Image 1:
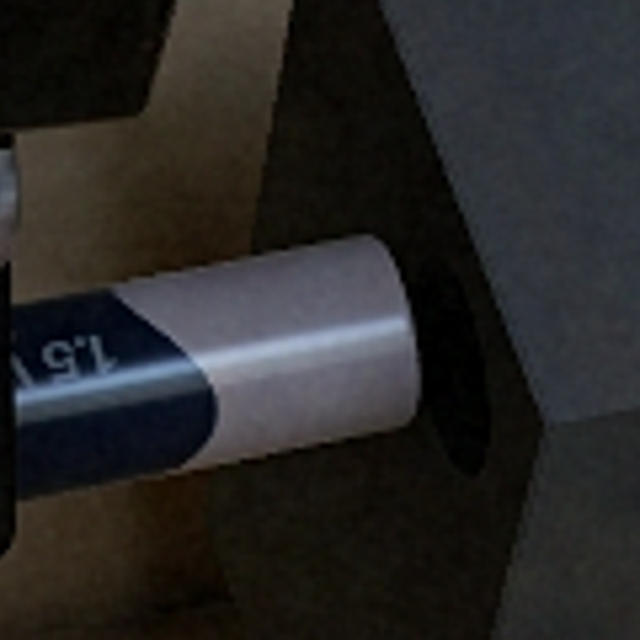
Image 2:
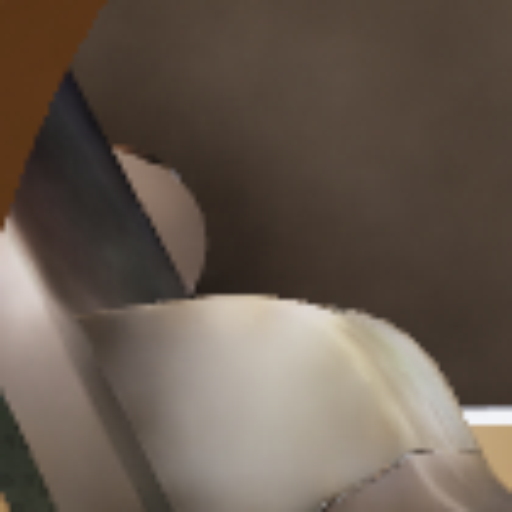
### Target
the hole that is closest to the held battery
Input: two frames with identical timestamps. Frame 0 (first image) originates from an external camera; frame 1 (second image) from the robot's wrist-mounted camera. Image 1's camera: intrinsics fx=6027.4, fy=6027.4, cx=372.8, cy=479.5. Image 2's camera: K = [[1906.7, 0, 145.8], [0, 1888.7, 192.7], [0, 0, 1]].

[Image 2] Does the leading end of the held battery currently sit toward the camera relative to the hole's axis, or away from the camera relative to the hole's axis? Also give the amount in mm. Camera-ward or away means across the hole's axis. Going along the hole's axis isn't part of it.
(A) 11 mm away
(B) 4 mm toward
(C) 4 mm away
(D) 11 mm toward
B
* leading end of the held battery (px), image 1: (406, 326)
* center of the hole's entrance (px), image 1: (451, 365)
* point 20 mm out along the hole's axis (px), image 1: (186, 415)
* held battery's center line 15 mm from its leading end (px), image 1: (207, 365)
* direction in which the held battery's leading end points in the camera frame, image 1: [0.95, -0.20, 0.25]
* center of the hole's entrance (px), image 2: (106, 243)
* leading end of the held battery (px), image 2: (132, 249)
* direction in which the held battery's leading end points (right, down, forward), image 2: [0.42, 0.14, 0.90]
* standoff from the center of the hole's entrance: 2 mm
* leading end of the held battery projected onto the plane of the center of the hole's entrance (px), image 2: (145, 252)
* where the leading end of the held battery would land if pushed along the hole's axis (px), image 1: (438, 320)
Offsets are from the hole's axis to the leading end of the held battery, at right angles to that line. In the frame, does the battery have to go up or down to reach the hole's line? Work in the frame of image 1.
It has to go down in the frame.
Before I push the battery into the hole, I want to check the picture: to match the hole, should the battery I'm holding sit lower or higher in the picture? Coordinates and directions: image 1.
lower
